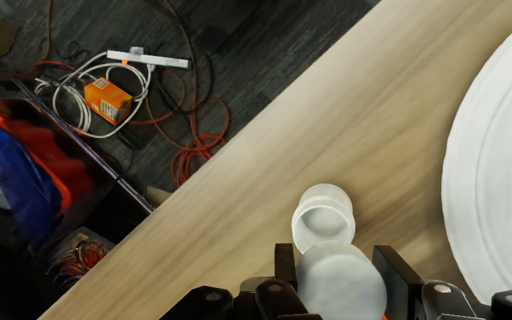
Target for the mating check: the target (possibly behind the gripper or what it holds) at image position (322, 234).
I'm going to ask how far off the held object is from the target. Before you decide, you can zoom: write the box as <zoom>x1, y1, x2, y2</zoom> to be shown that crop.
<zoom>260, 140, 440, 320</zoom>
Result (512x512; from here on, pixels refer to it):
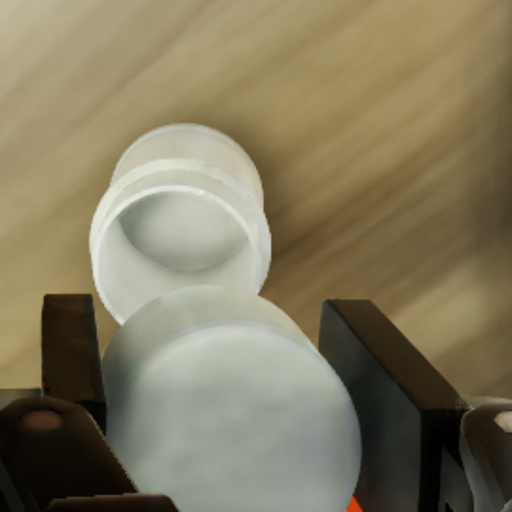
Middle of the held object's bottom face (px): x=208, y=397
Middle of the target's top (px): x=176, y=267
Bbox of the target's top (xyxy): [92, 185, 262, 348]
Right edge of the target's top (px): x=263, y=275
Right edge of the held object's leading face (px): x=322, y=403
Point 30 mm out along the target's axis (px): x=169, y=333
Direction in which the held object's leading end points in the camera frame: [0.01, -0.05, 1.00]
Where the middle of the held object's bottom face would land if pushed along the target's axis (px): x=209, y=303
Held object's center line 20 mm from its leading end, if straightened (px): x=207, y=466
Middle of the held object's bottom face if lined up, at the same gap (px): x=167, y=352
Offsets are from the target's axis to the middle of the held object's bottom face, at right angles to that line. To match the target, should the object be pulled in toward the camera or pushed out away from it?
Pulled in
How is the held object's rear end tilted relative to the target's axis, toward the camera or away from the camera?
Toward
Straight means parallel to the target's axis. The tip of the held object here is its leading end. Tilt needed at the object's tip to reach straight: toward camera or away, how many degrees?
Toward, 5.8°
